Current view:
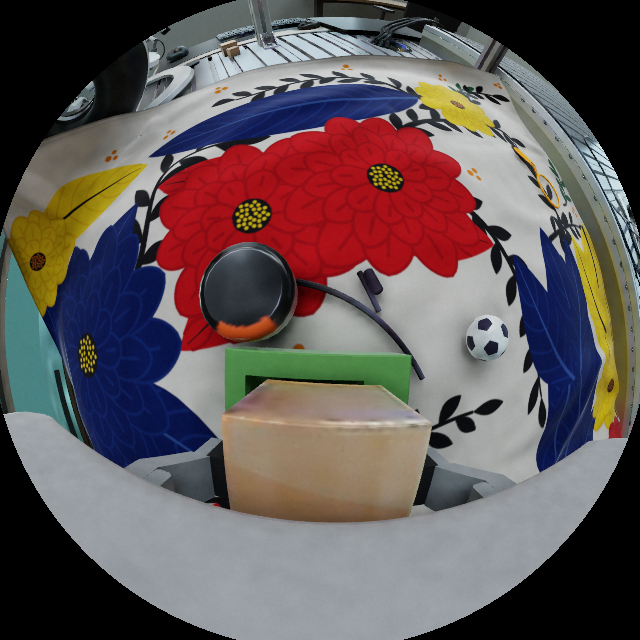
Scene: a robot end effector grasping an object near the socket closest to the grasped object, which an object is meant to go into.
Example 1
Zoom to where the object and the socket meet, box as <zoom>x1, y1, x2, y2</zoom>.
<zoom>210, 350, 460, 600</zoom>
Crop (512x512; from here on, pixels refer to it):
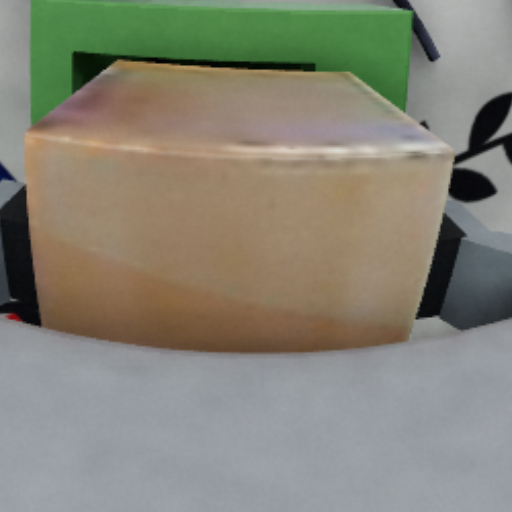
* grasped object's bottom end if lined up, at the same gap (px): (188, 178)
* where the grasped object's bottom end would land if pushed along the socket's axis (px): (227, 172)

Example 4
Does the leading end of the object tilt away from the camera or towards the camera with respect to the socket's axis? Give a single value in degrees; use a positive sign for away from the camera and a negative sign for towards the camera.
0
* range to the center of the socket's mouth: 12.8 cm
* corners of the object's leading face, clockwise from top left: (116, 59), (351, 71), (325, 266), (115, 256)
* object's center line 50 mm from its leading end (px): (229, 296)
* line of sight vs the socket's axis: 24°
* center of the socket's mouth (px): (189, 173)
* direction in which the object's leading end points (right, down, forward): [0.00, 0.08, 1.00]

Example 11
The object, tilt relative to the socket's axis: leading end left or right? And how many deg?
right, 1°
